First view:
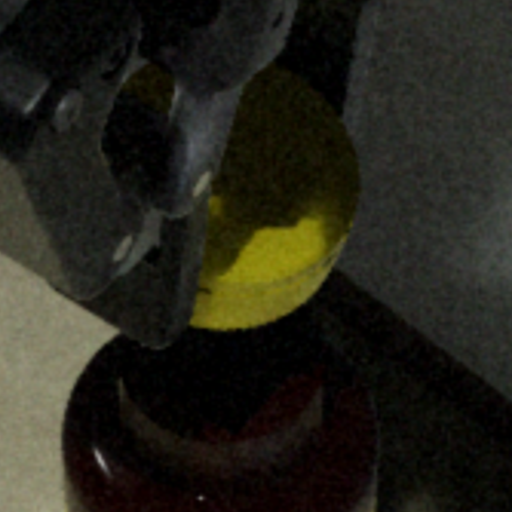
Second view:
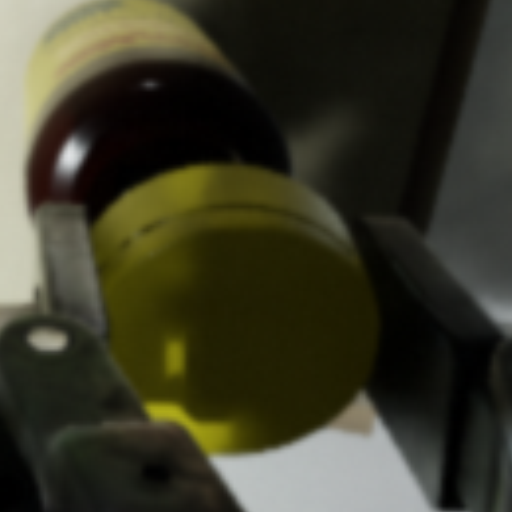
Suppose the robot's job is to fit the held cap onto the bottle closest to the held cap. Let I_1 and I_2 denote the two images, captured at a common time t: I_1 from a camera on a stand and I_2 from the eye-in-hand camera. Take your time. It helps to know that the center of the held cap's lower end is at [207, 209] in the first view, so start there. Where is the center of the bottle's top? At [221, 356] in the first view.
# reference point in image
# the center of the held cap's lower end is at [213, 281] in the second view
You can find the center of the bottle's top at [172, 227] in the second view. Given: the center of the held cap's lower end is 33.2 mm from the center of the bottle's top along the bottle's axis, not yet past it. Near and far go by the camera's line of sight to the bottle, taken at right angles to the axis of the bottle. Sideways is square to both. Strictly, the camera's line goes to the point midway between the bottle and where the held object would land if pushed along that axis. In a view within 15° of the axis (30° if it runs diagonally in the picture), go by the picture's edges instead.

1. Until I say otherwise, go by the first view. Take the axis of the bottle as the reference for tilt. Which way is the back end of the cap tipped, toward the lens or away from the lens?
Toward the lens

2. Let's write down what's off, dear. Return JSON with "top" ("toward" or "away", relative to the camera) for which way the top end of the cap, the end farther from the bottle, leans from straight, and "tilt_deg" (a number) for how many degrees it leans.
{"top": "toward", "tilt_deg": 7}

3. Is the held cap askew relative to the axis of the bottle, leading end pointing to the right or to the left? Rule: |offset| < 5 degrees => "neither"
Left

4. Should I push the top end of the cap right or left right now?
Left

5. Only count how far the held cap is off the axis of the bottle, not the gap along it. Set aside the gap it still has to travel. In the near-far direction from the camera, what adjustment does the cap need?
Move it nearer the camera.

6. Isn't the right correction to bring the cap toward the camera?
Yes
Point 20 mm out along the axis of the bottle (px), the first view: [222, 280]
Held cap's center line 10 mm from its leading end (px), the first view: [223, 175]
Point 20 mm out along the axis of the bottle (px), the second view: [189, 271]
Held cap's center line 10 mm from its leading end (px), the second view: [225, 327]
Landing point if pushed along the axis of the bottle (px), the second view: [181, 207]
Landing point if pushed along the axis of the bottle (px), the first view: [207, 340]

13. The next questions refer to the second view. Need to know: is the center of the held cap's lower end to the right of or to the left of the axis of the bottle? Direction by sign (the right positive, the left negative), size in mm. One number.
2.7

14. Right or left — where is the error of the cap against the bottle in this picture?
Right
